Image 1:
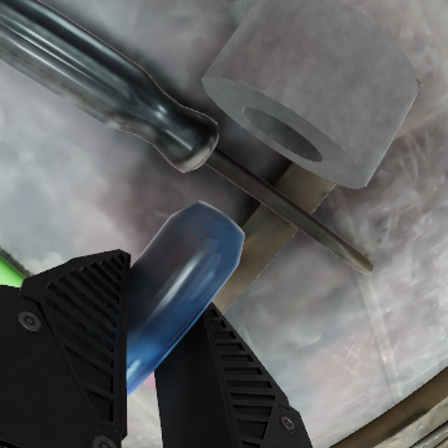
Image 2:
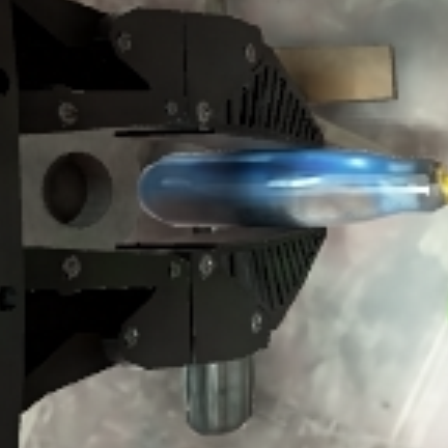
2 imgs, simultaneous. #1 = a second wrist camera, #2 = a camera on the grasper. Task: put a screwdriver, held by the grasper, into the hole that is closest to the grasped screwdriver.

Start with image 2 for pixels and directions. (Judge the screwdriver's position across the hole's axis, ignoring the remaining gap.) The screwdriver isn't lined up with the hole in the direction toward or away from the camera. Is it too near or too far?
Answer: Too far
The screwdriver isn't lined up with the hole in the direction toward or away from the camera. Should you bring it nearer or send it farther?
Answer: Nearer
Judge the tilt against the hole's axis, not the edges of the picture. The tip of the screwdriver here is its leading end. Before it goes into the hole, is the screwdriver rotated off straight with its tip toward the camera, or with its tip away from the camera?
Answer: It's rotated with its tip toward the camera.
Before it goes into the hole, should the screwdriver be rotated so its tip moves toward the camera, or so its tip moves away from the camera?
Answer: It should be rotated so its tip moves away from the camera.
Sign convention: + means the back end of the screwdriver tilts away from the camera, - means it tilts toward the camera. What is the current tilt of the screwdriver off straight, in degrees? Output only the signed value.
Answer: +9
